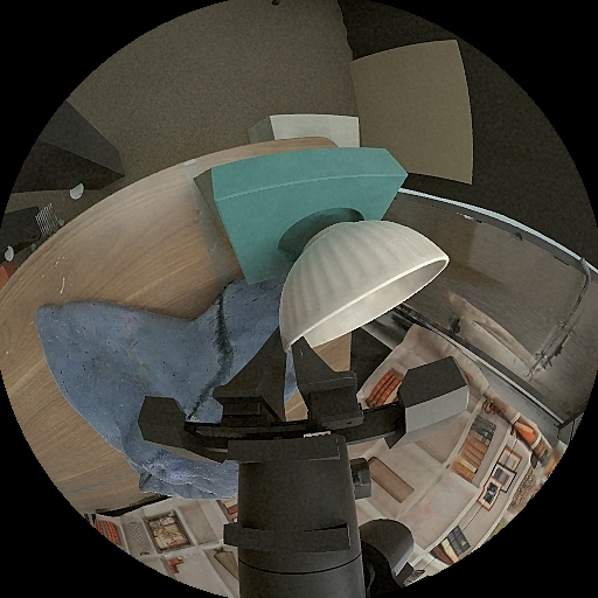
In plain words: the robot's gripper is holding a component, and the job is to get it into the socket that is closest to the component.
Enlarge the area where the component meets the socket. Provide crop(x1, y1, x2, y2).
crop(260, 190, 430, 360)
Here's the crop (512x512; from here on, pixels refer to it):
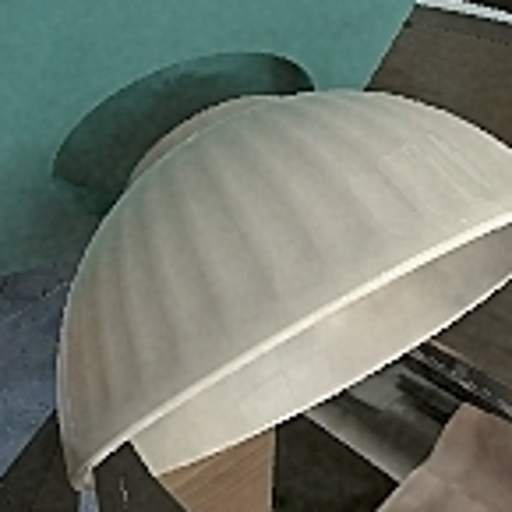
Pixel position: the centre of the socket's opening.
[187, 146]
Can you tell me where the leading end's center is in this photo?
[215, 165]
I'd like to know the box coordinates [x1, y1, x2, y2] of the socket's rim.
[51, 52, 314, 218]
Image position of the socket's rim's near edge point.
[151, 72]
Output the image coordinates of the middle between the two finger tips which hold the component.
[86, 411]
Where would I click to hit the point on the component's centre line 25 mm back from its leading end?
[259, 237]
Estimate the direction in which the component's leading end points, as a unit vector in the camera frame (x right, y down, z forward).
[-0.41, -0.86, 0.32]
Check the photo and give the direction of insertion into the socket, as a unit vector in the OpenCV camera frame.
[-0.31, -0.91, 0.27]
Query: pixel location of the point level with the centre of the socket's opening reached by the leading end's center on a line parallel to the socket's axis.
[204, 142]
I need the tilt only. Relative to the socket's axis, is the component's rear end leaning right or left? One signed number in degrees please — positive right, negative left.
7
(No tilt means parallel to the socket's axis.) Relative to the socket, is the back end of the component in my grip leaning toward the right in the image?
Yes
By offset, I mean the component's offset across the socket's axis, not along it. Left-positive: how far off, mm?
-4.9 mm
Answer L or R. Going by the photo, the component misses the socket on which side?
R
